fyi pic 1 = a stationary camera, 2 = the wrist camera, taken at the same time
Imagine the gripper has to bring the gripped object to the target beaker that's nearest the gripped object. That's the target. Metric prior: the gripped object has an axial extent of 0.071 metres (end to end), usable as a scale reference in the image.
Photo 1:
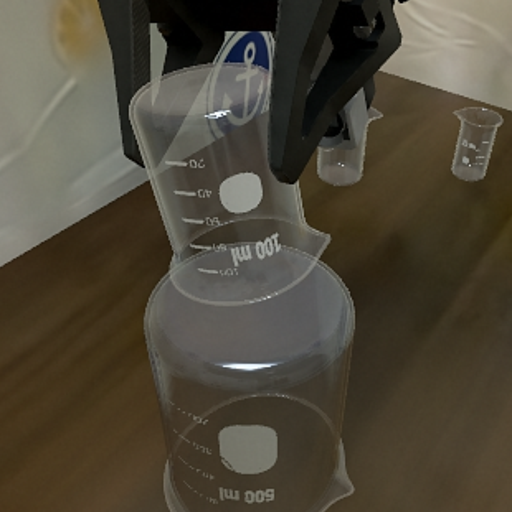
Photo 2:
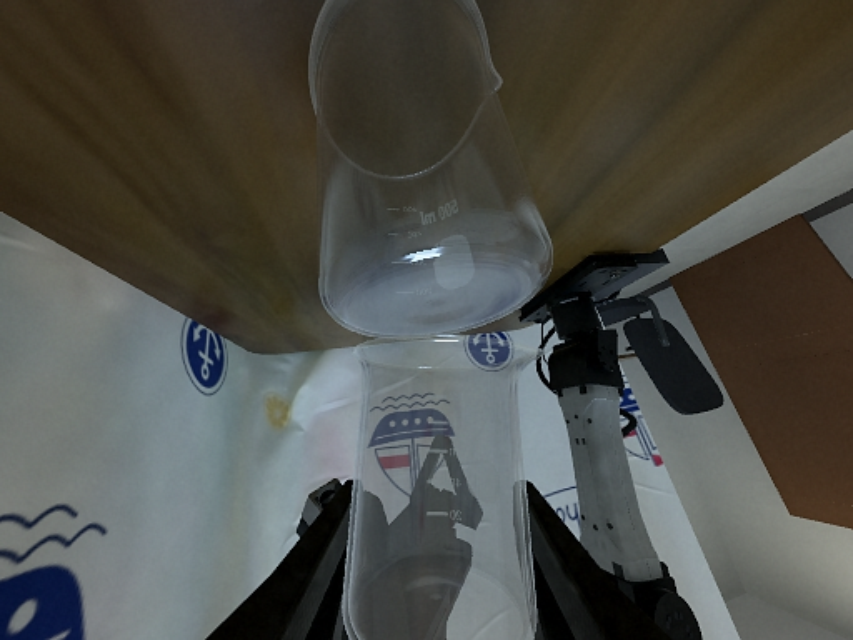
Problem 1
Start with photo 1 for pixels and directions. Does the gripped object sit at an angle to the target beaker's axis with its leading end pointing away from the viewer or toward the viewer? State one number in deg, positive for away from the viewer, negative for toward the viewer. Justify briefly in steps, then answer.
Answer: Leading end at (251, 256)
50 mm back along its center line: (224, 142)
If it were straight, that would be at (248, 144)
The difference has a component of 4.3 px away from the viewer
At about 1.41 px/mm, that's 4.3 / 1.41 = 3.0 mm
Its rear end leans asin(3.0 / 50) = 3° that way, so its leading end points toward the viewer
Final answer: -3
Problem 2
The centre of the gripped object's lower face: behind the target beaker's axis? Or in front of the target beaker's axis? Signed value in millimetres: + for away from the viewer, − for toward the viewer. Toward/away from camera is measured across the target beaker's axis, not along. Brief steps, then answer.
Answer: Photo 1: leading end at (251, 256), target beaker at (251, 297)
Photo 2: leading end at (444, 354), target beaker at (440, 311)
Let g be the gap along the axis, d the offset away from photo 1's camera, and s the offset to the right in photo 1
s ≈ 0.4 mm
In photo 1 it looks 16.2 mm out along the axis: 0.74 g + 0.68 d = 16.2
In photo 2 it looks 15.2 mm out along the axis: 0.94 g - 0.33 d - 0.13 s = 15.2
Solving: g = 17.8 mm, d = 4.5 mm
Final answer: 4.5
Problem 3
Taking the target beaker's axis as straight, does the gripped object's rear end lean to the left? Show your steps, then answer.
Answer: Leading end at (251, 256)
50 mm back along its center line: (224, 142)
If it were straight, that would be at (248, 144)
The difference has a component of 23.6 px to the left
At about 2.92 px/mm, that's 23.6 / 2.92 = 8.1 mm
Its rear end leans asin(8.1 / 50) = 9° that way, so its leading end points to the right
Final answer: yes
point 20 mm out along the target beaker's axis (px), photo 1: (250, 259)
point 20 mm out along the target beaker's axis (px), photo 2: (449, 361)
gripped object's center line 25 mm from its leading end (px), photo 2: (445, 431)
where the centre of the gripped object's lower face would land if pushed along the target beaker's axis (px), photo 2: (436, 307)
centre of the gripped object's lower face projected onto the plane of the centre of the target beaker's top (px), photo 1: (252, 290)
